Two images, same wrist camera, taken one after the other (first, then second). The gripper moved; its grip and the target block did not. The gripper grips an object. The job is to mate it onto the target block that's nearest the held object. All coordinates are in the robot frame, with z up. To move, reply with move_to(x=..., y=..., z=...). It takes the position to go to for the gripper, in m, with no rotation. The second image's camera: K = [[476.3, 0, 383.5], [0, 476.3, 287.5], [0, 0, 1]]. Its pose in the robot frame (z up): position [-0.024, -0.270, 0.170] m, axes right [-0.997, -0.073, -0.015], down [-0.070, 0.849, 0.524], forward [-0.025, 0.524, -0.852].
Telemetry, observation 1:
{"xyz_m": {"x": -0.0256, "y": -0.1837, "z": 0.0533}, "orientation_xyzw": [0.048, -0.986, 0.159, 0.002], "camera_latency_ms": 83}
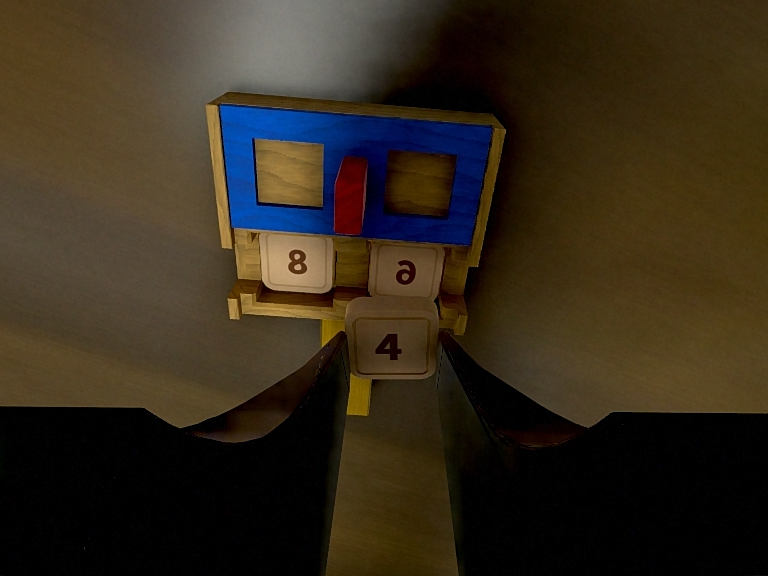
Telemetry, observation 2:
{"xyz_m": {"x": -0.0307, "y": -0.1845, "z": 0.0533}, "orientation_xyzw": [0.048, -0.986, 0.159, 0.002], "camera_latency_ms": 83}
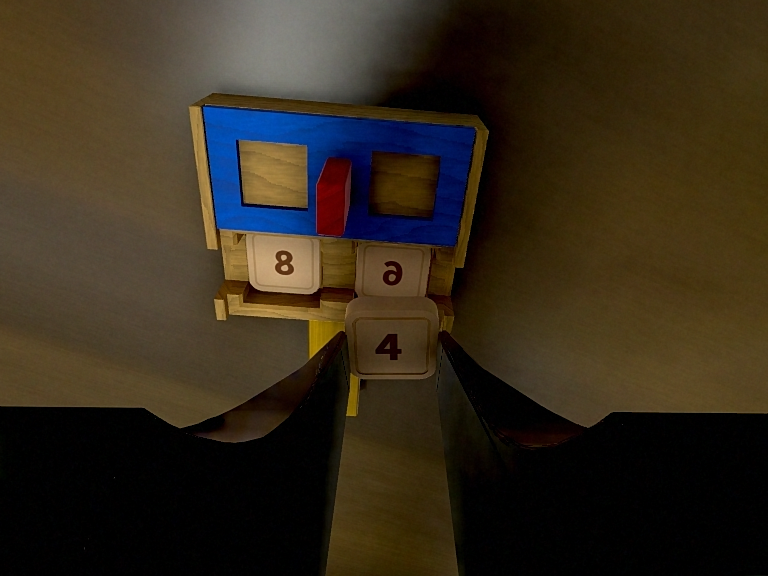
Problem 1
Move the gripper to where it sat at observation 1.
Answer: move_to(x=-0.0256, y=-0.1837, z=0.0533)
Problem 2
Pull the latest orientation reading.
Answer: [0.048, -0.986, 0.159, 0.002]
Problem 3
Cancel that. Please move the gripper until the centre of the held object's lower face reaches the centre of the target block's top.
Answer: move_to(x=-0.0307, y=-0.1844, z=0.0158)
